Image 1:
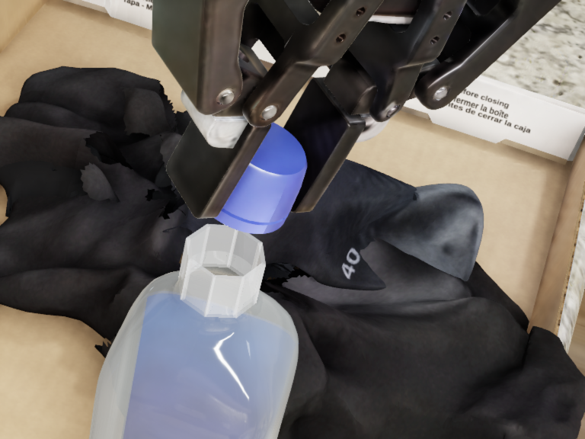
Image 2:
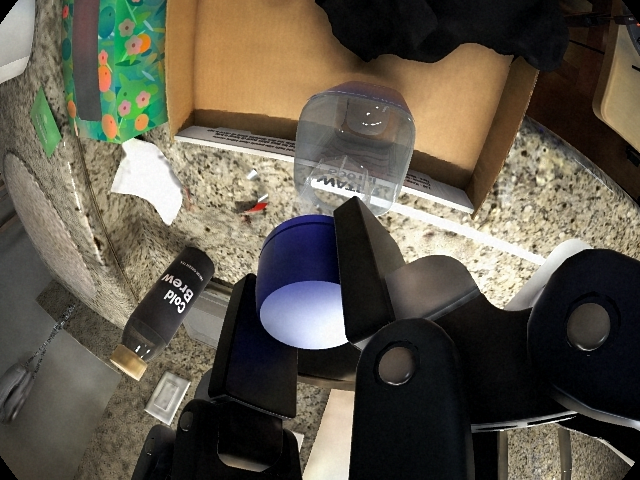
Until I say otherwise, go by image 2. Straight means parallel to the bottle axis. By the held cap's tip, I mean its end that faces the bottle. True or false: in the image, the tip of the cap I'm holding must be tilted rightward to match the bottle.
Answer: True
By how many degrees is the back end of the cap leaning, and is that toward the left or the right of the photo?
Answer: 12°, toward the right.
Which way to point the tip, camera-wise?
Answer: Toward the camera.
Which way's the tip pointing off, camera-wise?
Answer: Away from the camera.
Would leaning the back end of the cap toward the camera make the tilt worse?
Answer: Yes
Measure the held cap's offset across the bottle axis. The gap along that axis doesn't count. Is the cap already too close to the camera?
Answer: No
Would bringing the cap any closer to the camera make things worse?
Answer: No
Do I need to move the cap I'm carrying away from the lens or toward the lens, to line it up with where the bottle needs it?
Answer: I need to move it toward the lens.
